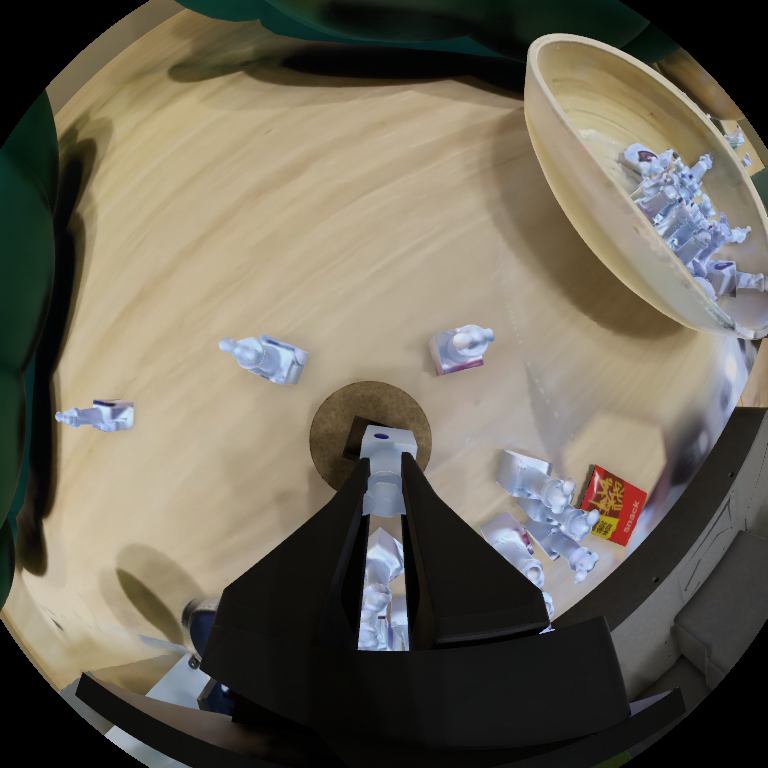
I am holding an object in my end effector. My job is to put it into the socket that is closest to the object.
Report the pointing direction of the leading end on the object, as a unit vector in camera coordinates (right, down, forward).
[0.02, -0.05, 1.00]
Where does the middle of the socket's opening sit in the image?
[369, 443]
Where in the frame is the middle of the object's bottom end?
[387, 449]
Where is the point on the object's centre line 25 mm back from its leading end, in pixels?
[386, 462]
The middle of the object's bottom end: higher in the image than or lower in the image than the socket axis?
lower
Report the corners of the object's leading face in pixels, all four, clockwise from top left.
[367, 424], [412, 430], [405, 472], [362, 466]
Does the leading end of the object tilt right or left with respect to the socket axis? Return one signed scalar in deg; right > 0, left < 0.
0
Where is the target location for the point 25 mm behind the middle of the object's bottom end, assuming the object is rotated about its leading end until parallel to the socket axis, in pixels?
[386, 459]
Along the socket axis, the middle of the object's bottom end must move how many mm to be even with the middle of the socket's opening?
Hard to tell when looking along the axis: about 0 to 11 mm. A side view would settle it.
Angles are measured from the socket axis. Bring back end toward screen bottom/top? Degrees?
Toward screen top, 4°
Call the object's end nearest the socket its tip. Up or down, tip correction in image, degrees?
Down 4°
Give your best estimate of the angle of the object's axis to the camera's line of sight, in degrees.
15
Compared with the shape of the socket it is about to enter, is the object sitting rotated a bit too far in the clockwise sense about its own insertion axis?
No
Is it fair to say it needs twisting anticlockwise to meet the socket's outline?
No
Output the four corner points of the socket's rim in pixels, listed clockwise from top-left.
[355, 414], [398, 429], [384, 471], [341, 456]
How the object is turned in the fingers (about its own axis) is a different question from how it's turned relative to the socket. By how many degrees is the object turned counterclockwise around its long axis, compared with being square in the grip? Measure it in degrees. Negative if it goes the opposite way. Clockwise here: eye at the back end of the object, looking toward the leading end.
-8
